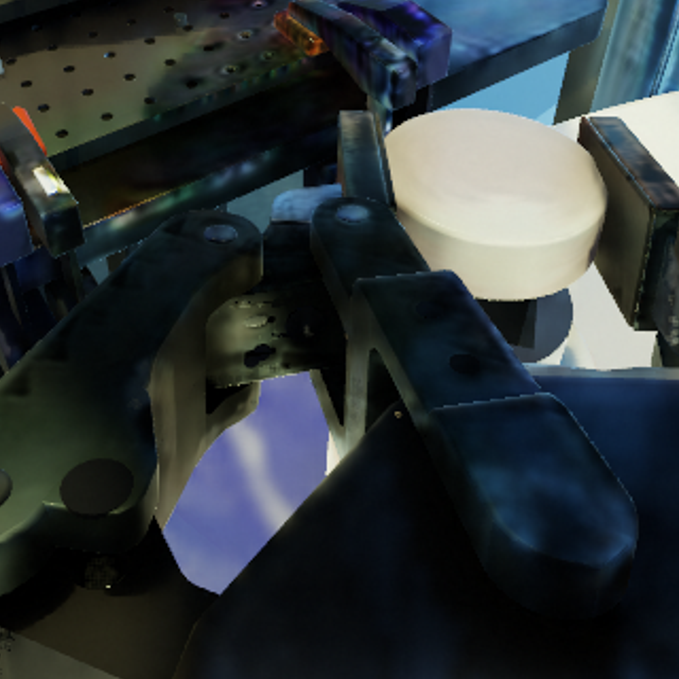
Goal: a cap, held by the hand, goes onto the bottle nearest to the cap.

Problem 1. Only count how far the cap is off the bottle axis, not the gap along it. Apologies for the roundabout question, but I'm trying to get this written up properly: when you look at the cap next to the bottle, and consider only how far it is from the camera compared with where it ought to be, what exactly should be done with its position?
Move it farther from the camera
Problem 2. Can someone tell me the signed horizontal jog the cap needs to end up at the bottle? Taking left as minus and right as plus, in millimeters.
+3.0 mm
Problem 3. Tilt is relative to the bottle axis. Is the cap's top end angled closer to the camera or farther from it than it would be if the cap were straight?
It's angled farther from the camera.
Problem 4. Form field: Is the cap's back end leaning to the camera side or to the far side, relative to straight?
The back end leans 6° to the far side.
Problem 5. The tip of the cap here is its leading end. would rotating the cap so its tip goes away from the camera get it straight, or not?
yes
